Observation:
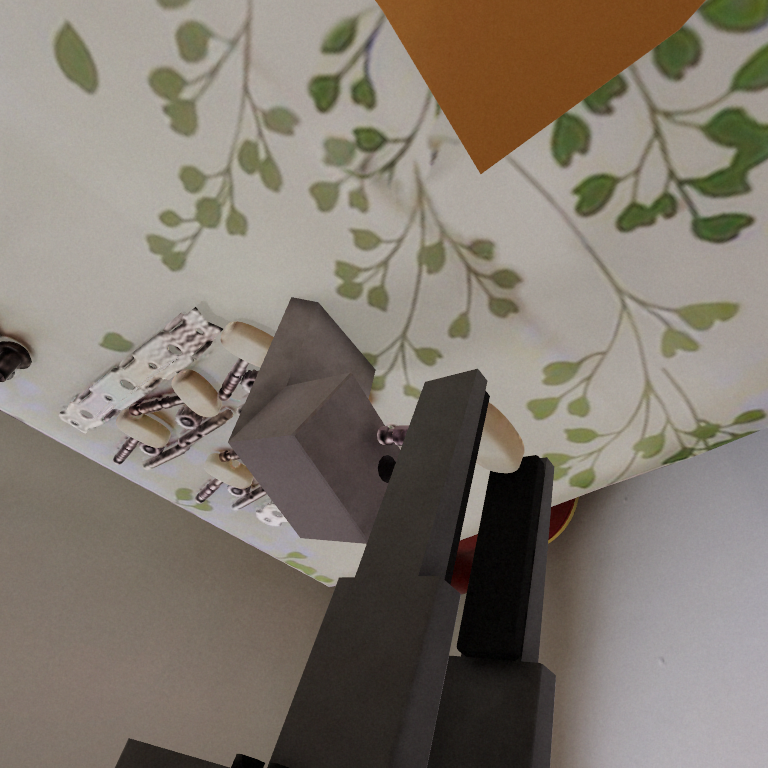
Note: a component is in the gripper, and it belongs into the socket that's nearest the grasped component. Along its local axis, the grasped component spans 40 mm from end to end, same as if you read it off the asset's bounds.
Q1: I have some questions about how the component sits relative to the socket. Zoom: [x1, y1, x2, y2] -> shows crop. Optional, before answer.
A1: [280, 370, 450, 540]
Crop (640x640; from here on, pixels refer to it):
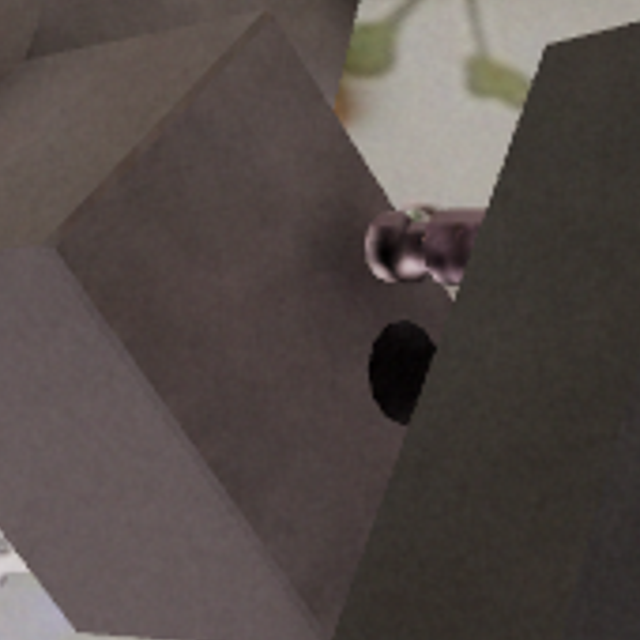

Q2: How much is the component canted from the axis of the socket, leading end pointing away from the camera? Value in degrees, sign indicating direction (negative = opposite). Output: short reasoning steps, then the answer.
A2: Leading end at (389, 246)
10 mm back along its center line: (496, 246)
If it were straight, that would be at (494, 236)
The difference has a component of 1.1 px further from the camera
At about 10.04 px/mm, that's 1.1 / 10.04 = 0.1 mm
Its tail end leans asin(0.1 / 10) = 1° that way, so its leading end points nearer to the camera
Answer: -1

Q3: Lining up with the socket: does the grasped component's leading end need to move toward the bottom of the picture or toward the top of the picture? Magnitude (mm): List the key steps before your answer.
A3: Leading end at (389, 246), socket at (405, 372)
Gap along the axis ≈ 0.9 mm
Pushed straight in, it lands at (381, 246)
Its miss has a component of 126.7 px toward the top of the picture
Scale that way ≈ 14.25 px/mm
Offset = 126.7 / 14.25 = 8.9 mm
Answer: down, 8.9 mm

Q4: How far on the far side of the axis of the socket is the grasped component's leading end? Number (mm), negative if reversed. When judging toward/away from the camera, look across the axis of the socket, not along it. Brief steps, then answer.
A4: Leading end at (389, 246), socket at (405, 372)
Gap along the axis ≈ 0.9 mm
Pushed straight in, it lands at (381, 246)
Its miss has a component of 16.0 px nearer to the camera
Scale that way ≈ 10.02 px/mm
Offset = 16.0 / 10.02 = 1.6 mm
Answer: -1.6

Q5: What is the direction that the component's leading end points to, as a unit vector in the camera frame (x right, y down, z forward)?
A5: [-0.71, 0.06, 0.70]

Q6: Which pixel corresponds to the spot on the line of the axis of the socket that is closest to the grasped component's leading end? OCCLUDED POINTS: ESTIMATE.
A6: (414, 371)
